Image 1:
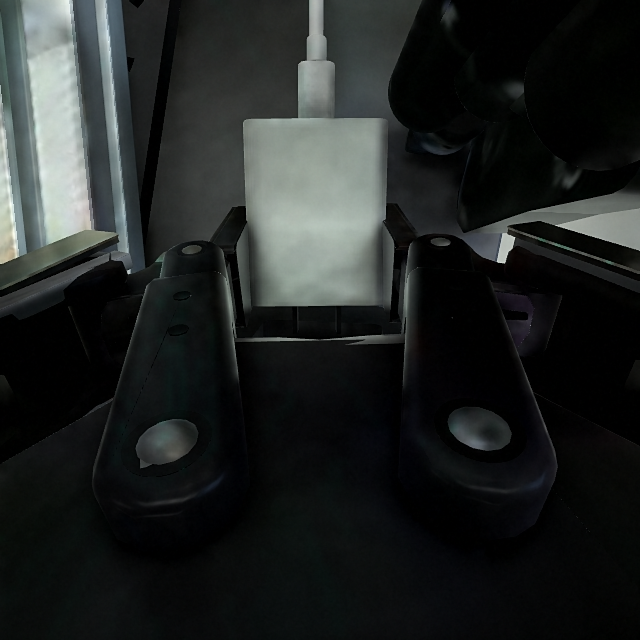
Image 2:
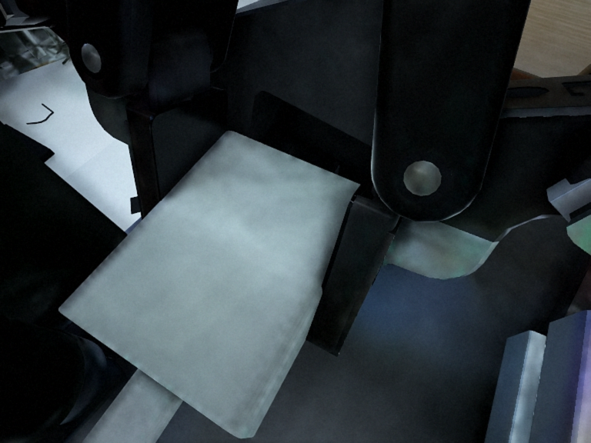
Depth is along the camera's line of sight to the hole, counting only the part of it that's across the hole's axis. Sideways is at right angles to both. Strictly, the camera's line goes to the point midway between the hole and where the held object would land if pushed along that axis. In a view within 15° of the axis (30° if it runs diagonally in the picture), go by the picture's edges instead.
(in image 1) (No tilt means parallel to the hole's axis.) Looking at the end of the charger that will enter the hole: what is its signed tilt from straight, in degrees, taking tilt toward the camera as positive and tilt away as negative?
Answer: 12°
